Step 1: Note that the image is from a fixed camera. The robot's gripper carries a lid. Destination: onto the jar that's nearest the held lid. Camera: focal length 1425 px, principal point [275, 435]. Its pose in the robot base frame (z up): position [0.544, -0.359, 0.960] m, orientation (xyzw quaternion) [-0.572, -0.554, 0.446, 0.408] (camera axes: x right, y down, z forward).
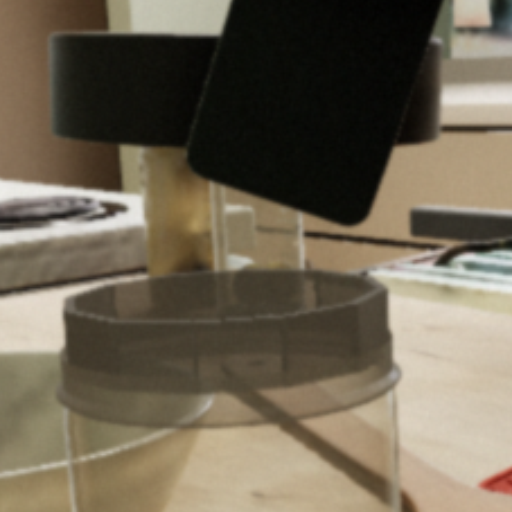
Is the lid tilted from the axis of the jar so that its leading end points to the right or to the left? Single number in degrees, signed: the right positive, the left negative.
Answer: -4
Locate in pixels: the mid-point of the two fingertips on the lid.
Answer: [278, 193]
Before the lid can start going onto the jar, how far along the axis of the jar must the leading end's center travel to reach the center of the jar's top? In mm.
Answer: 21 mm
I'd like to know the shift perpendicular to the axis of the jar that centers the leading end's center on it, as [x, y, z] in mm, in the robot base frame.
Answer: [-1.0, -4.4, 0.0]
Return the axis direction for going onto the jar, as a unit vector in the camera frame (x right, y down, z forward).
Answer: [0.06, 0.96, 0.27]
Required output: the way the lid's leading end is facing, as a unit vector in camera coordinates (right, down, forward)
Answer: [-0.01, 0.96, 0.27]
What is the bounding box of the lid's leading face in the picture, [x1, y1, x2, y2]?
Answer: [52, 122, 439, 150]
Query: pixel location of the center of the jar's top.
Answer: [223, 291]
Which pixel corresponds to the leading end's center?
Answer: [246, 134]
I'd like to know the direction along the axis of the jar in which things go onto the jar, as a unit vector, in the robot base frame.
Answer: [0.00, 0.00, -1.00]
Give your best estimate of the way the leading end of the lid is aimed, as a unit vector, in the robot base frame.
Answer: [0.00, -0.07, -1.00]
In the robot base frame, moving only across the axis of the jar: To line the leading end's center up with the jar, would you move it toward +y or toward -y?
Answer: -y
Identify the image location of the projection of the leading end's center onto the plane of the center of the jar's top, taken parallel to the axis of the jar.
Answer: [255, 290]
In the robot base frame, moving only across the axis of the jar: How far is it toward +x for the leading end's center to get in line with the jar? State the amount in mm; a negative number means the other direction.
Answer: -1
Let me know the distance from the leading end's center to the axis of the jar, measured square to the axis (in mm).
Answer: 5
